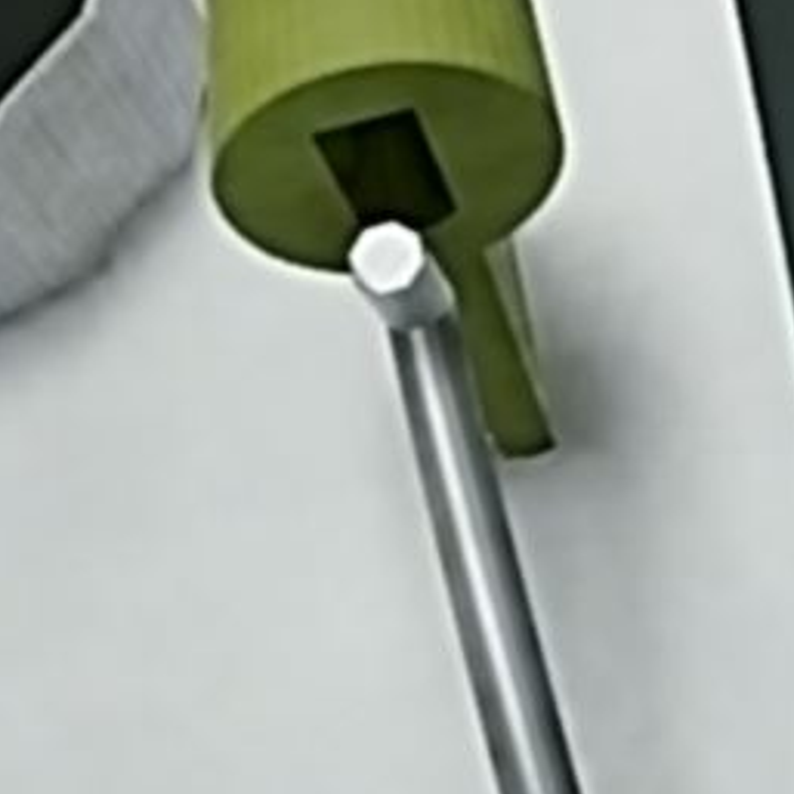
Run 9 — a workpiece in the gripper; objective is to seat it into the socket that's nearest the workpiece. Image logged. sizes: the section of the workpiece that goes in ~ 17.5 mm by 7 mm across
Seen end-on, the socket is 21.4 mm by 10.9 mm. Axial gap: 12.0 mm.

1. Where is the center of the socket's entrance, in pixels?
(390, 179)
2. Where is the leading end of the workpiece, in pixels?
(399, 258)
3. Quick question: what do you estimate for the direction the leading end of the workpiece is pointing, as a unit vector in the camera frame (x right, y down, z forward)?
[-0.25, -0.83, 0.50]
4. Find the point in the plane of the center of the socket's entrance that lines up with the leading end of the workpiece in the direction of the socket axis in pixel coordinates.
(386, 163)
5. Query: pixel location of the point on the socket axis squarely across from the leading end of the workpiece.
(403, 273)
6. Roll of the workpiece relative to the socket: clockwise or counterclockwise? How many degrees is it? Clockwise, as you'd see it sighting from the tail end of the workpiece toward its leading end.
Clockwise, 1 degree
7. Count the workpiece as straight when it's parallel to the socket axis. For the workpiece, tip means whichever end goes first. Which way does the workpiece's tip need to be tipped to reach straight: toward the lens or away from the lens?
Away from the lens, by 9°.
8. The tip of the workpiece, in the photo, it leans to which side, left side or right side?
left
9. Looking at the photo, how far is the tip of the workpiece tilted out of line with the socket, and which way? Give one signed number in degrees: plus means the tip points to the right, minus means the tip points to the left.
-4°
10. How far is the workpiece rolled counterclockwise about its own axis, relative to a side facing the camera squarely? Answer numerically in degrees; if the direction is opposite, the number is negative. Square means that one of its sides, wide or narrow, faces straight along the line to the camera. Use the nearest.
+8
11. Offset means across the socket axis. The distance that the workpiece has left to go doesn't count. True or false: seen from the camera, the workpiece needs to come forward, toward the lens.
False
